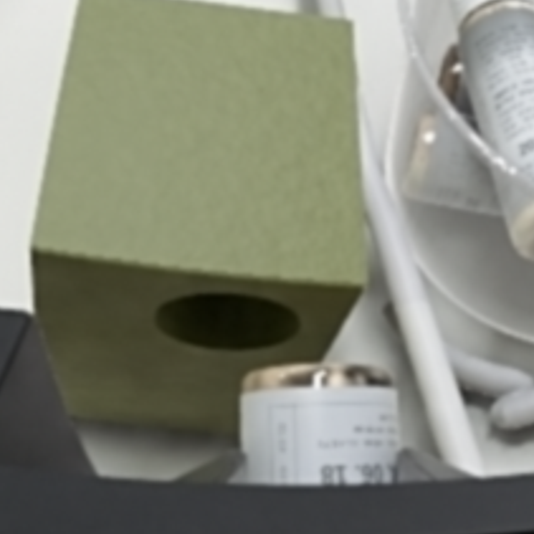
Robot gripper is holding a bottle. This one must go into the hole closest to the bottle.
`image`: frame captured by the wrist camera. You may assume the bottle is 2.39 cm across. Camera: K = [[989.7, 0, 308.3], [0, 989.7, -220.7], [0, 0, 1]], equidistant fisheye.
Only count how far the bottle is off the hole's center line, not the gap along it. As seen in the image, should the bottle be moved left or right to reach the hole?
Left

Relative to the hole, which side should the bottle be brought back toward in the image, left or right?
Left

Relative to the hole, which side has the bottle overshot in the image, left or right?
Right

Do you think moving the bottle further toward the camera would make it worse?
Yes

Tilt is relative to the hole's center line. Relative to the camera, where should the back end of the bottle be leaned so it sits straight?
Toward the camera

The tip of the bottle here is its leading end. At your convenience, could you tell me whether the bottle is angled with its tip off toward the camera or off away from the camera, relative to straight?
Toward
